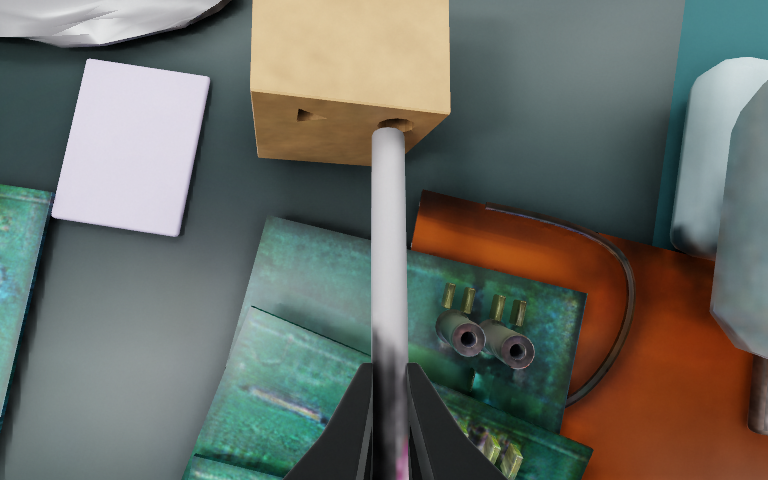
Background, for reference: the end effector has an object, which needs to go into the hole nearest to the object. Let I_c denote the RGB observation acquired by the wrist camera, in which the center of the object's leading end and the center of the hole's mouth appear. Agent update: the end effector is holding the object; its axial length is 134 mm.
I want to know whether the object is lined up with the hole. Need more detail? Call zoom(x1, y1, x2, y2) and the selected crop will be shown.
zoom(310, 80, 470, 240)
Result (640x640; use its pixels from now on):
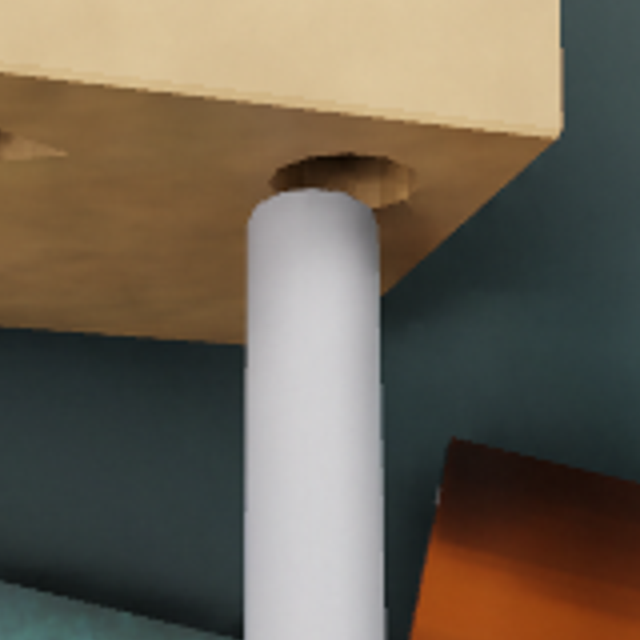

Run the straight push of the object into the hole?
No. Tilt the object's back end 9° away from the camera, pivoting on its leading end. Move the object 2.5 mm right and 1.8 mm towards the camera. Then guide it straight in.

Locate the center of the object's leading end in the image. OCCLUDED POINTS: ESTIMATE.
(312, 217)

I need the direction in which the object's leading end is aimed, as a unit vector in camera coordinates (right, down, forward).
[0.00, -0.97, 0.23]

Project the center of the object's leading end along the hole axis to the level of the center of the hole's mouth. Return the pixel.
(312, 192)

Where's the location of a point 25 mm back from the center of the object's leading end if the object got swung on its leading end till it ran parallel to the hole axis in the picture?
(312, 540)
